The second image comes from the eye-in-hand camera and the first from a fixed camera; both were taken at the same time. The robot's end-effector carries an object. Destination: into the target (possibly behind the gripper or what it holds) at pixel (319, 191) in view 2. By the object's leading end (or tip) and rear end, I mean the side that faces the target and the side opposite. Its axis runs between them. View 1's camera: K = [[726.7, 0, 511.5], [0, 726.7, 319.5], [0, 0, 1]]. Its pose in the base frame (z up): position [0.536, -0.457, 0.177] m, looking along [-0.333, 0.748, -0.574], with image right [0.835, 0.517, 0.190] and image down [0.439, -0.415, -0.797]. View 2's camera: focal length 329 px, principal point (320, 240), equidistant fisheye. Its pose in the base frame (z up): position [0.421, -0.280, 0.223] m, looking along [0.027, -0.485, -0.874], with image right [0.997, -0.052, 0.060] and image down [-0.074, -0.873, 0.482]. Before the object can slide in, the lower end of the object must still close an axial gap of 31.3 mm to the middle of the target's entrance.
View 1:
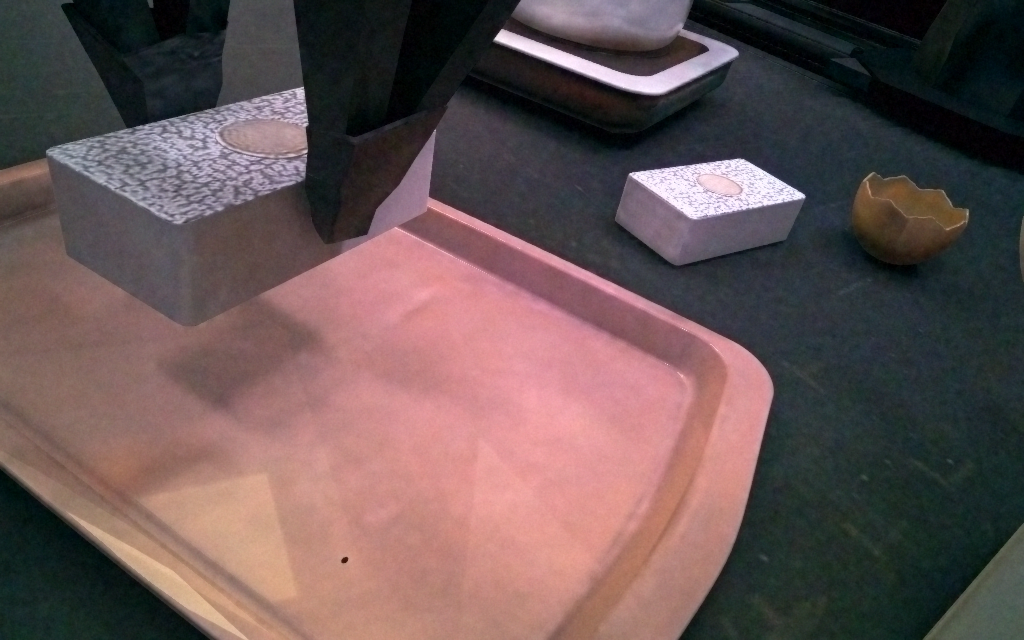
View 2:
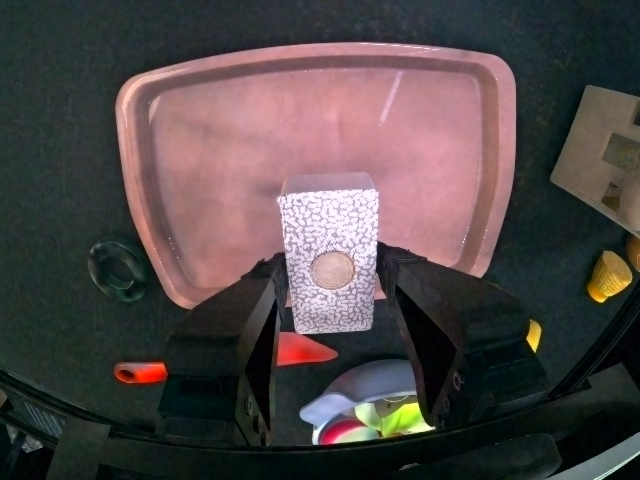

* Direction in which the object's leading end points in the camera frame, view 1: [-0.17, 0.81, 0.56]
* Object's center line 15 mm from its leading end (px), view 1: (267, 165)

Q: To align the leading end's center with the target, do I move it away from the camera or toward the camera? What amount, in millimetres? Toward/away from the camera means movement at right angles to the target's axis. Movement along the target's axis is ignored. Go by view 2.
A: Toward, 15.8 mm

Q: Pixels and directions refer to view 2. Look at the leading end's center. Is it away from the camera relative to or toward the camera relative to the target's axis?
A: Away
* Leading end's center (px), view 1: (269, 228)
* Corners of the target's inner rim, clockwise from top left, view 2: (116, 91), (502, 68), (474, 277), (172, 301)
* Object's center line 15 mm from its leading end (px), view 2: (331, 264)
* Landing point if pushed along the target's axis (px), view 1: (269, 339)
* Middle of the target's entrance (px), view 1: (310, 310)
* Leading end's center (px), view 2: (329, 246)
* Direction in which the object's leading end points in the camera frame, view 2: [-0.03, -0.48, 0.87]
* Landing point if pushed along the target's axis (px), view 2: (324, 217)
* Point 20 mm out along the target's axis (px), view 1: (312, 245)

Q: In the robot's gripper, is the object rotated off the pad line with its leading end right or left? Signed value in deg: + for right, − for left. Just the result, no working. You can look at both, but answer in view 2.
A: 1
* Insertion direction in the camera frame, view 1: [-0.19, 0.80, 0.57]

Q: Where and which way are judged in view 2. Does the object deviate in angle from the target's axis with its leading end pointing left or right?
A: Right

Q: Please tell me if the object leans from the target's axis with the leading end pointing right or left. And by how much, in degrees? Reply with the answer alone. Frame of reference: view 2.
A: Right, 2°
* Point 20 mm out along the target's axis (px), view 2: (322, 206)
